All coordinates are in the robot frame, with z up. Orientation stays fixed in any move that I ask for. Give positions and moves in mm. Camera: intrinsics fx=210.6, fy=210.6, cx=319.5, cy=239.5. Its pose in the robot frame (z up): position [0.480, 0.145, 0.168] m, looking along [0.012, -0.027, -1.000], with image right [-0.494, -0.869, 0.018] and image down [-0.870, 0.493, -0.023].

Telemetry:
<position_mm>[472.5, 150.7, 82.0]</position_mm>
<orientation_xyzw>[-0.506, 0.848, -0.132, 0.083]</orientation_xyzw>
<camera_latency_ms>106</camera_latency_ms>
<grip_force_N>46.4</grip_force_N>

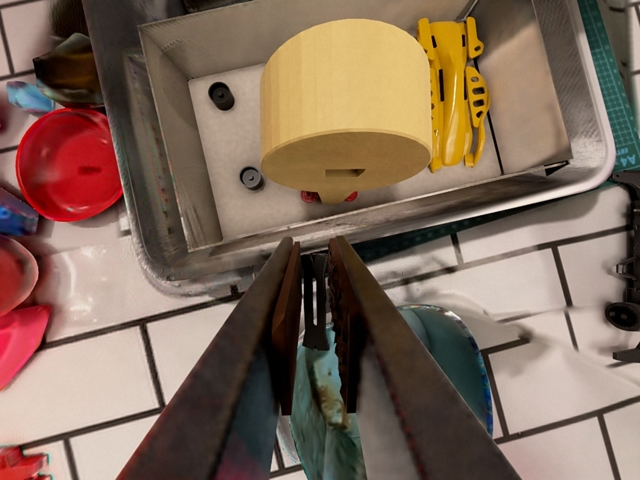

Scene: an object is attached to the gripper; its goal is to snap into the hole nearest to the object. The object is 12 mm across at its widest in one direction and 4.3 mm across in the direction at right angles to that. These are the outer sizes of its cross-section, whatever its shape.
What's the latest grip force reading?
46.4 N
